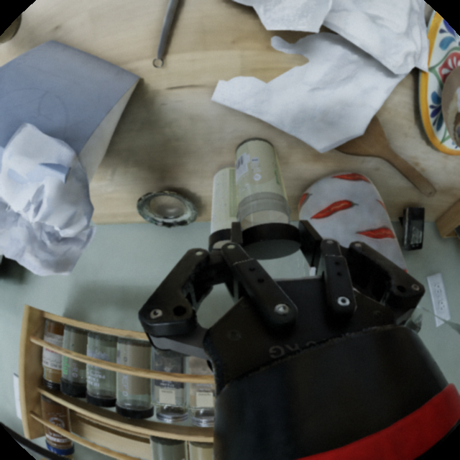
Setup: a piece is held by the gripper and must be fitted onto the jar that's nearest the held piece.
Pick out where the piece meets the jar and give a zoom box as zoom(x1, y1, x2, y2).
zoom(190, 160, 300, 270)
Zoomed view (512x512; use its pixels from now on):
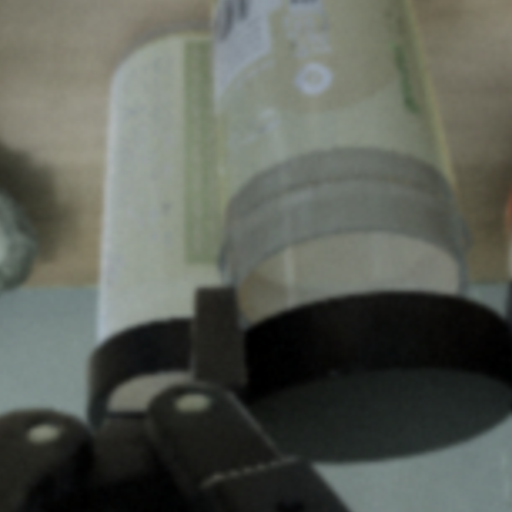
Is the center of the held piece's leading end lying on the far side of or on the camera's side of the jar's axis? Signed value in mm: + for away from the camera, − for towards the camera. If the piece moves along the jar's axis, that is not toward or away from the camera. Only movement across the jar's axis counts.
-4.0
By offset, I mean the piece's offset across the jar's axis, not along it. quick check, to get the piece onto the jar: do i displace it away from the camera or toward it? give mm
away from the camera, 4.0 mm
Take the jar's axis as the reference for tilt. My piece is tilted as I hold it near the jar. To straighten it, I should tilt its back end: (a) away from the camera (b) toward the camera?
b
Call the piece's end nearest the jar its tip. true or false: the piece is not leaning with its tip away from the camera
true
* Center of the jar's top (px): x=349, y=297
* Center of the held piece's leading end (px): x=366, y=355
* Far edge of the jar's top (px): x=356, y=354
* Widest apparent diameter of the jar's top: 247 px
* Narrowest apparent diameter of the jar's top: 128 px
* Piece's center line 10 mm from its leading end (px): x=372, y=407
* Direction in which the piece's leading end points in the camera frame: [-0.03, -0.91, 0.42]
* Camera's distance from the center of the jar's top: 18.4 cm
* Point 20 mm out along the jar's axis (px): x=360, y=392
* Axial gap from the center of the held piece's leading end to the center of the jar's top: 14.7 mm
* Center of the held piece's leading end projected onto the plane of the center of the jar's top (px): x=358, y=285
